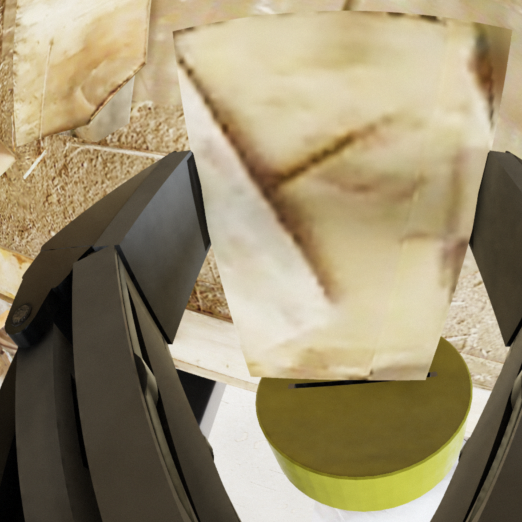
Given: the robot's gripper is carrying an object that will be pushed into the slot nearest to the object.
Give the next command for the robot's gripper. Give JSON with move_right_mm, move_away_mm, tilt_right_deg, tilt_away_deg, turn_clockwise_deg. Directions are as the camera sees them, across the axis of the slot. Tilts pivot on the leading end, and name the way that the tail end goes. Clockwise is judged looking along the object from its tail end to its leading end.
{"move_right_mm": 9.2, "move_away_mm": 32.0, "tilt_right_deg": -8, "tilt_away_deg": 1, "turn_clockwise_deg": 1}
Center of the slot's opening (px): (362, 381)
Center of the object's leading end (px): (338, 378)
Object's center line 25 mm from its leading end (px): (339, 319)
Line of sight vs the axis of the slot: 44°
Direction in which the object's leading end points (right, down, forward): [-0.02, 0.83, 0.56]
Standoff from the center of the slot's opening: 37 mm
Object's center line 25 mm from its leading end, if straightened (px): (327, 320)
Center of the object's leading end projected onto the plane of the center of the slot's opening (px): (349, 438)
